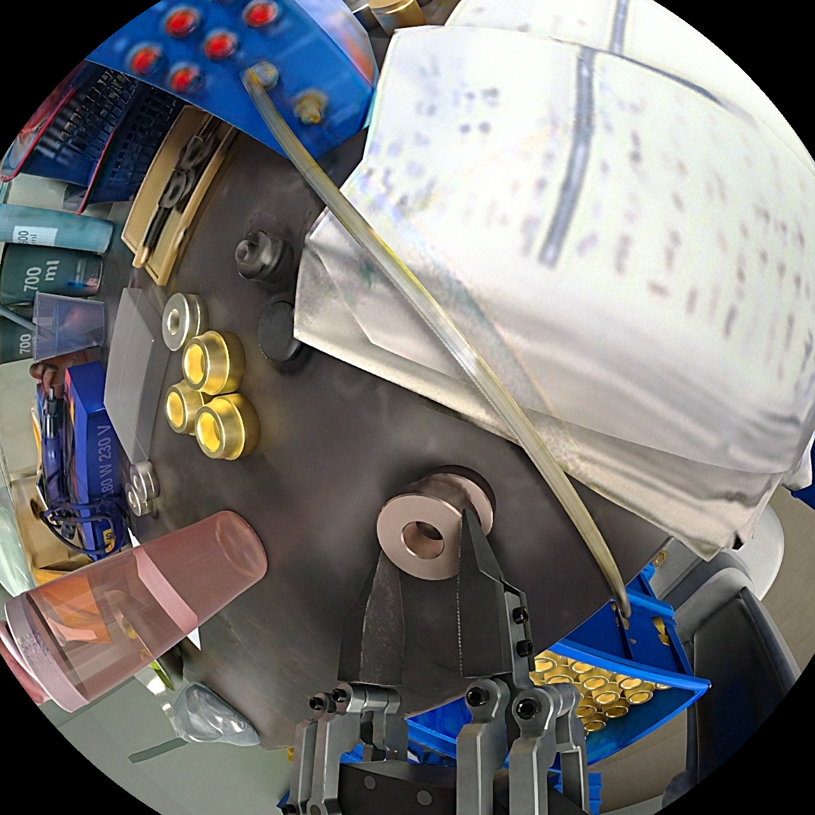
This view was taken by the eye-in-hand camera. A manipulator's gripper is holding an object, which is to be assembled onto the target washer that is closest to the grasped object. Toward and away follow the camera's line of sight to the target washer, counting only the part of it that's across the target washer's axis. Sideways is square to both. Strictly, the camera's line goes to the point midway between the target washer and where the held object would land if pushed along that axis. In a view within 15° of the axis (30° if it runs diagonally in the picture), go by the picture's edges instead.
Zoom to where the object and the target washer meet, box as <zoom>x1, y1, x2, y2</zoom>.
<zoom>390, 410, 550, 570</zoom>
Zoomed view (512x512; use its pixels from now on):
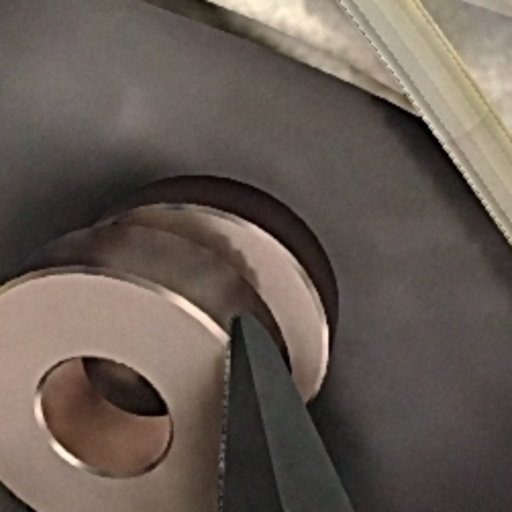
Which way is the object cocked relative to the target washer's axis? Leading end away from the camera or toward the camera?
Toward
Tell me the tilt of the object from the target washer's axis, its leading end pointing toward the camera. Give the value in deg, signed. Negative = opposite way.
3
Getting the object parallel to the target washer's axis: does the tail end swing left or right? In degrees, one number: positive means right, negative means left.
1
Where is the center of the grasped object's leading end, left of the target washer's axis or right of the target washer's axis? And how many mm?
Left, 3 mm
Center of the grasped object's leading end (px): (140, 363)
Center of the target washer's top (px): (183, 340)
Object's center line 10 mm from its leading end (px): (113, 403)
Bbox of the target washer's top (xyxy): [47, 204, 328, 460]
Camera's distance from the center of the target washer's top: 14.6 cm
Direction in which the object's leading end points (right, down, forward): [0.40, -0.18, 0.90]
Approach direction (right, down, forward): [0.36, -0.15, 0.92]
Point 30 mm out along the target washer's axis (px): (114, 456)
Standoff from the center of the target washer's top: 10 mm
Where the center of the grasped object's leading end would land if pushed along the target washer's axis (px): (162, 329)
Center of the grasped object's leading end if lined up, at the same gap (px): (162, 375)
